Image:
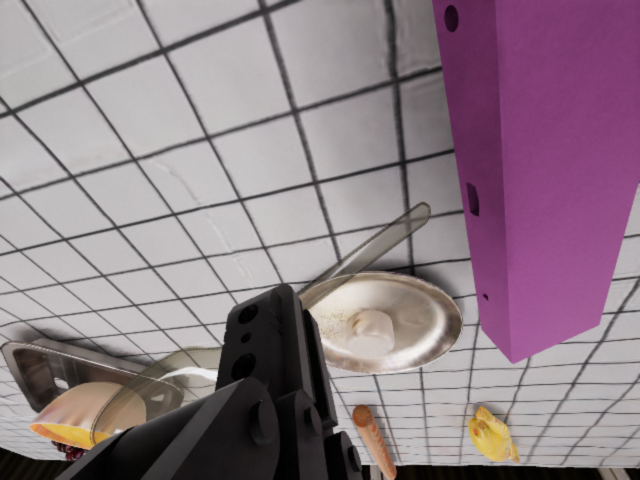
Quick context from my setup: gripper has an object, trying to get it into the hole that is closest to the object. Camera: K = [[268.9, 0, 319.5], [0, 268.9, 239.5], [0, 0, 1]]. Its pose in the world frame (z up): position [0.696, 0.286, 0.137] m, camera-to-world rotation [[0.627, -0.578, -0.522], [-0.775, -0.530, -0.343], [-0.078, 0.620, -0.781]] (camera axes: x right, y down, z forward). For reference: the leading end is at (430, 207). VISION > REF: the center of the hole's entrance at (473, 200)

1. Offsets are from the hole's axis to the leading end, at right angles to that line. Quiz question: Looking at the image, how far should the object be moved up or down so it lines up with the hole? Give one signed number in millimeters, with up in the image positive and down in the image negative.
-5 mm

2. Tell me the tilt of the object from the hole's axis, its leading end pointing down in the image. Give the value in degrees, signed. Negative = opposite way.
-9

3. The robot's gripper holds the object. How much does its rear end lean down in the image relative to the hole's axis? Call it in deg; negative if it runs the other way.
+9

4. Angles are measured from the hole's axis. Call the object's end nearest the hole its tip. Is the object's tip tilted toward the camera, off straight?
No.

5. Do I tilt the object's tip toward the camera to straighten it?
Yes.

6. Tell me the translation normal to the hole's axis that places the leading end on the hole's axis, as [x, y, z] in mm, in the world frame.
[-0.7, -3.6, 3.1]

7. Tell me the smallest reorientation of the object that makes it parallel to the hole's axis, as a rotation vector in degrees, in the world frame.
[-6, -12, 0]

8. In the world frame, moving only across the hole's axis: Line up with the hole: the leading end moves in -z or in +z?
+z

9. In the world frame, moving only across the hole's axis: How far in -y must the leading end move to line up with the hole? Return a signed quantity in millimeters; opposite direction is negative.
+4

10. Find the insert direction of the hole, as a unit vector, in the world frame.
[0.85, -0.43, -0.30]

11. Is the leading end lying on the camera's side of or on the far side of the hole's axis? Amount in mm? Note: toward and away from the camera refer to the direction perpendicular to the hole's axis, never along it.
0 mm

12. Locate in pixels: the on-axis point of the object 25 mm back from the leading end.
(379, 244)

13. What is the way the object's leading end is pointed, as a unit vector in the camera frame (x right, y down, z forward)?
[0.81, -0.56, 0.14]

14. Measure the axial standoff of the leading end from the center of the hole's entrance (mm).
15

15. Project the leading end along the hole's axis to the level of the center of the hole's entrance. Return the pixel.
(466, 189)
